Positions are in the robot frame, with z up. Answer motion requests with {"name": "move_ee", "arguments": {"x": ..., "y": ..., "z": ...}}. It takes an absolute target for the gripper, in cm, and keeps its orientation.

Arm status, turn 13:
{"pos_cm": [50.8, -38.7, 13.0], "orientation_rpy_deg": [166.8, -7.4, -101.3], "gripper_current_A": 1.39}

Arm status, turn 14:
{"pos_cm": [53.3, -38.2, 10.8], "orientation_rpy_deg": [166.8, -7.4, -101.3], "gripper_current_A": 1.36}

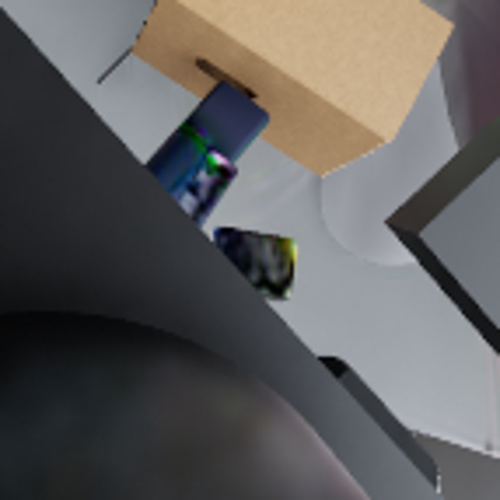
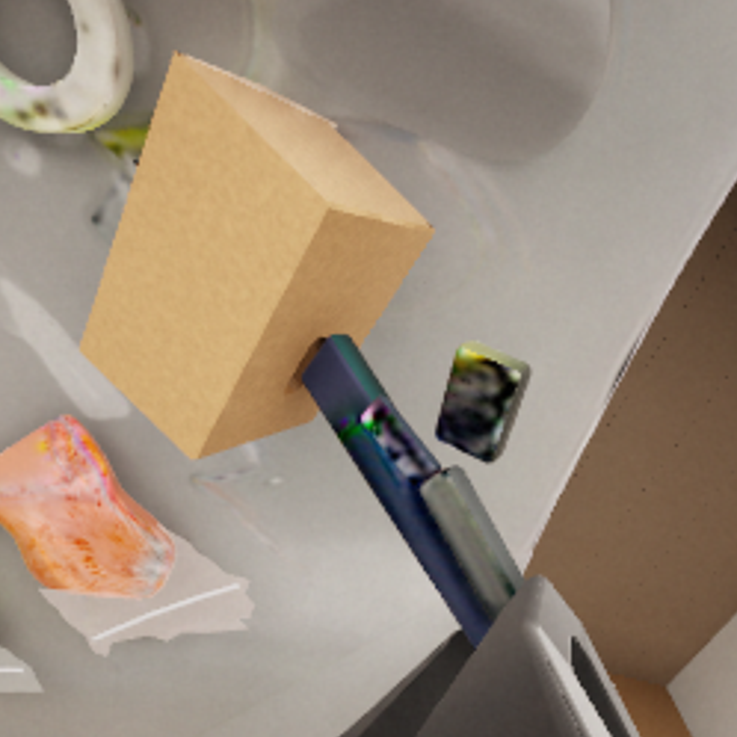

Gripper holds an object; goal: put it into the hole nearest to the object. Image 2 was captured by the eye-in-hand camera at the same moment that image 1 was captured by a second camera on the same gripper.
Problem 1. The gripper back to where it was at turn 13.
{"name": "move_ee", "arguments": {"x": 50.8, "y": -38.7, "z": 13.0}}

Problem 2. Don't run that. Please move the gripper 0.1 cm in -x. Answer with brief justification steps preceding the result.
Now at [53.3, -38.2, 10.8]
Move by [-0.1, 0.0, 0.0]
x: 53.3 - 0.1 = 53.2
y: -38.2 + 0.0 = -38.2
z: 10.8 + 0.0 = 10.8
So: {"name": "move_ee", "arguments": {"x": 53.2, "y": -38.2, "z": 10.8}}
